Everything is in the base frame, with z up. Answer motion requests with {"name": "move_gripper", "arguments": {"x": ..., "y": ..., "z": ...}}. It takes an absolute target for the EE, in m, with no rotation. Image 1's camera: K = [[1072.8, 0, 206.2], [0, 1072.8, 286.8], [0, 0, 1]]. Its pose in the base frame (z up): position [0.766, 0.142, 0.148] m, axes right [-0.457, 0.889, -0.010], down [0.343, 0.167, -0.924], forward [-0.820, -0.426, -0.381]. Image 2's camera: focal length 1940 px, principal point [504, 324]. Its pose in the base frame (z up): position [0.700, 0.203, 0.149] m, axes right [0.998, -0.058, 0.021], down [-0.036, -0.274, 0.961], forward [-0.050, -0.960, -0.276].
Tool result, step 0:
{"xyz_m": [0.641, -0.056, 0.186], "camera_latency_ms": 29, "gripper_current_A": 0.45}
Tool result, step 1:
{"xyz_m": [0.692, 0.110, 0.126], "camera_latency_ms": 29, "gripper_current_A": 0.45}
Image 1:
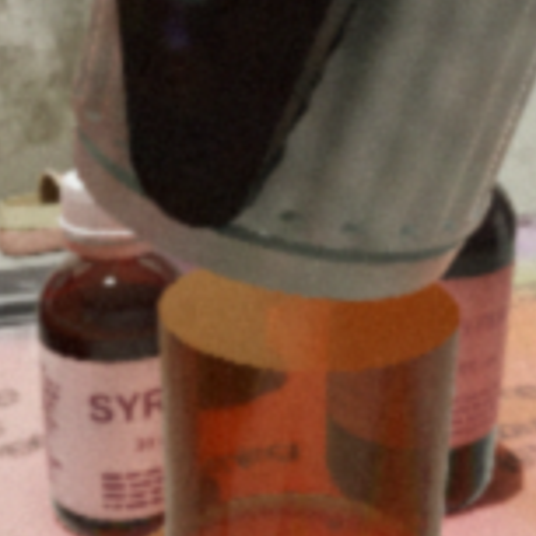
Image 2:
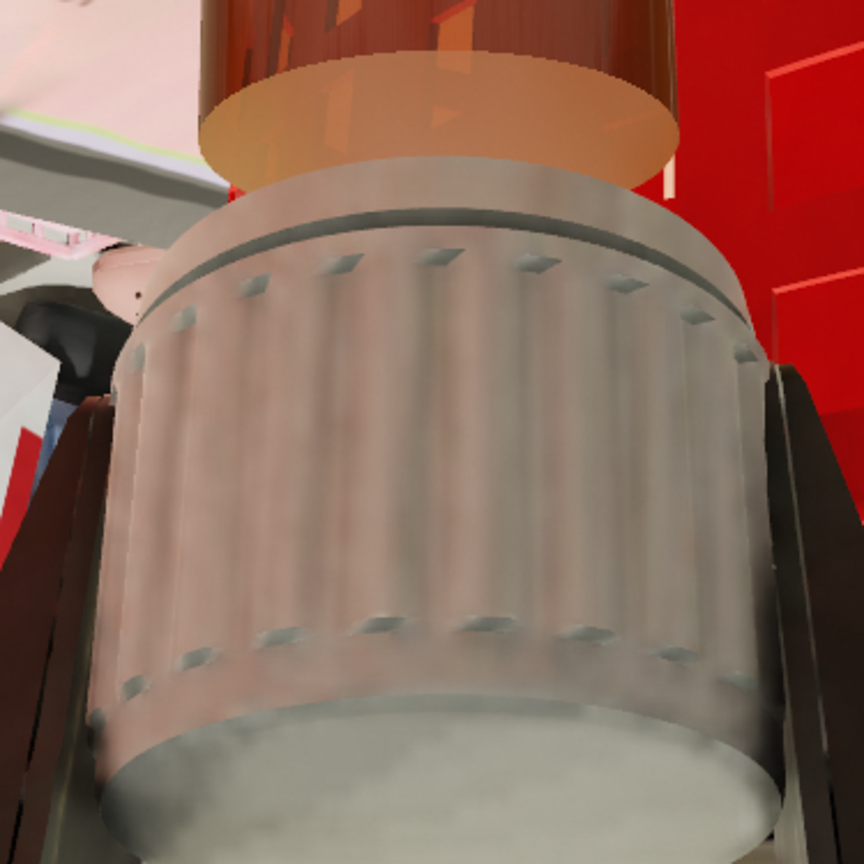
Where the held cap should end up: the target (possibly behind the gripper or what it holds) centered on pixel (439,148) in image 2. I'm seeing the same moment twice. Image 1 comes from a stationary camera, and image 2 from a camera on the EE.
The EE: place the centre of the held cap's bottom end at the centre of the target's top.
{"name": "move_gripper", "arguments": {"x": 0.692, "y": 0.114, "z": 0.117}}
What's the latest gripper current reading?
0.45 A
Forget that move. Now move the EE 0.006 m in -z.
{"name": "move_gripper", "arguments": {"x": 0.692, "y": 0.110, "z": 0.120}}
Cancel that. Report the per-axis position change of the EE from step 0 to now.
[0.051, 0.166, -0.060]
